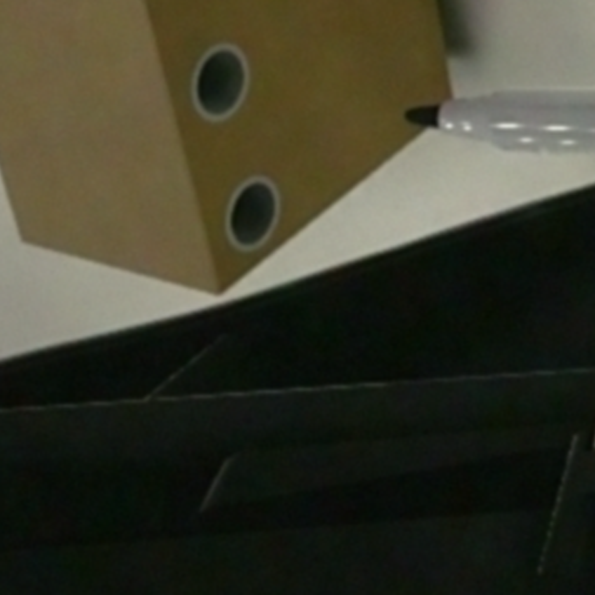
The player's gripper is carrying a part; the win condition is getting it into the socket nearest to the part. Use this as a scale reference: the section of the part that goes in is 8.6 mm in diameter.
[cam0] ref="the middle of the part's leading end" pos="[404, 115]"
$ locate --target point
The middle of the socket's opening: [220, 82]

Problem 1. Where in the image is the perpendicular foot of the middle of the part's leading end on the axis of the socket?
[394, 115]
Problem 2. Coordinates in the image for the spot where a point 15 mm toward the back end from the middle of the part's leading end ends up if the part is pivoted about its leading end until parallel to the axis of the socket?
[497, 133]
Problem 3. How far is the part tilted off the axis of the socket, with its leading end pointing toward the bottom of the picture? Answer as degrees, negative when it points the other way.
7
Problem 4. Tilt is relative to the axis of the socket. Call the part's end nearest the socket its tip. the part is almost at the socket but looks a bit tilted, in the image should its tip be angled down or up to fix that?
its tip should be angled up.
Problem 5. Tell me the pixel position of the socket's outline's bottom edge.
[213, 115]
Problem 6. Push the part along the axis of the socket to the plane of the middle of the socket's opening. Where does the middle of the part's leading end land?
[231, 82]
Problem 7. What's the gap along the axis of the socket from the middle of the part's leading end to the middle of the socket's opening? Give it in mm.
30.8 mm
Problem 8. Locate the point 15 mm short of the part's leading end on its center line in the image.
[499, 118]
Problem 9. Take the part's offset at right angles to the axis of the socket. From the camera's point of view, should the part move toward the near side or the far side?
Toward the near side.
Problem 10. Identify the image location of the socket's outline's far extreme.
[243, 86]
